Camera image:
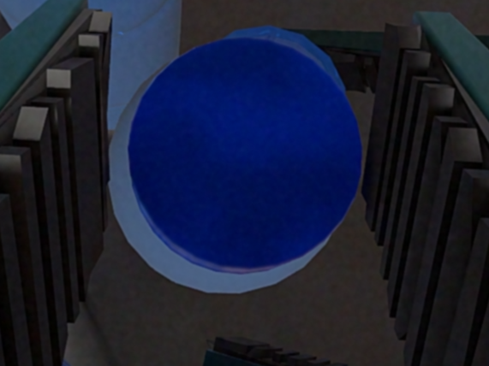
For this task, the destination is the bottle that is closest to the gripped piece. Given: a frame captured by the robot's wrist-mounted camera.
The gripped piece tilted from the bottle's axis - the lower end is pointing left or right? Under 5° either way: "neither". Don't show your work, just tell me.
neither
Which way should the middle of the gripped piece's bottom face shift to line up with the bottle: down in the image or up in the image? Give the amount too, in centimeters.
up, 1.07 cm
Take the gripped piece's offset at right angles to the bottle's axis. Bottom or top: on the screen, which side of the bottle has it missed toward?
bottom
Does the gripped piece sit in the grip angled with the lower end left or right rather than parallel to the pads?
left
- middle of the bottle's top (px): (268, 100)
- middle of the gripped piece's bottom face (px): (237, 163)
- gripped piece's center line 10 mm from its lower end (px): (244, 150)
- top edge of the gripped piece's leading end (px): (236, 63)
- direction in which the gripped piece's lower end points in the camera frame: [-0.05, 0.29, 0.96]
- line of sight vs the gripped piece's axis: 10.8°
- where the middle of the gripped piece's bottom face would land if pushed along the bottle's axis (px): (233, 170)
